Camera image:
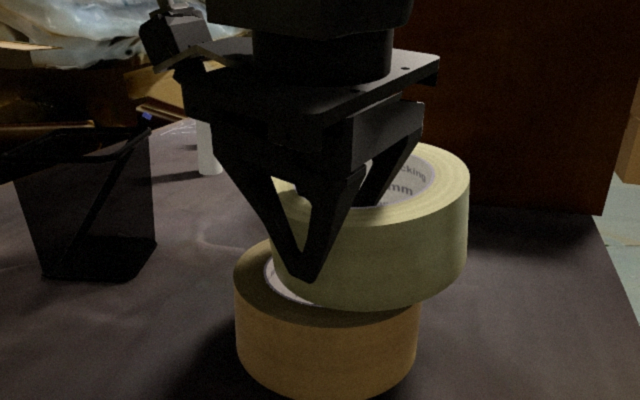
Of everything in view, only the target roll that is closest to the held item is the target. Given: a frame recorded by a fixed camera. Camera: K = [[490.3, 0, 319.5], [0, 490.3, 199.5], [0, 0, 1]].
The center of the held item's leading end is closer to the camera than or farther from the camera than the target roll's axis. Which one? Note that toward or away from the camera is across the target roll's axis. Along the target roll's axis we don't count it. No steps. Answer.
farther

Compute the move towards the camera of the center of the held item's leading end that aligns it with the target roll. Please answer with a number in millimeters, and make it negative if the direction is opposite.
+5.0

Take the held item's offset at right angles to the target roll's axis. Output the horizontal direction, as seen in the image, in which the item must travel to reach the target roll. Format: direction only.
left

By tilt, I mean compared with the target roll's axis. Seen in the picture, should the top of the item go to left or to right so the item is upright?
right

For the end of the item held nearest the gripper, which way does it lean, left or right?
left

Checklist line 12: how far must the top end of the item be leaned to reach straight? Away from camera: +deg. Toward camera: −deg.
5°

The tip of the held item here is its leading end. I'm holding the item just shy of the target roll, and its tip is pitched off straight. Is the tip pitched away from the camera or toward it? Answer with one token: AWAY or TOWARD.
AWAY
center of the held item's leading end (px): (367, 249)
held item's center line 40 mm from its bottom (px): (363, 188)
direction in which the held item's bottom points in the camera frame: [0.10, 0.89, 0.45]
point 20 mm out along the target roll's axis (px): (329, 239)
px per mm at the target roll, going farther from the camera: 0.9
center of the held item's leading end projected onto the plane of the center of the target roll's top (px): (366, 268)
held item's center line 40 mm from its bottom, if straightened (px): (372, 185)
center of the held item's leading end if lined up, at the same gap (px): (329, 250)
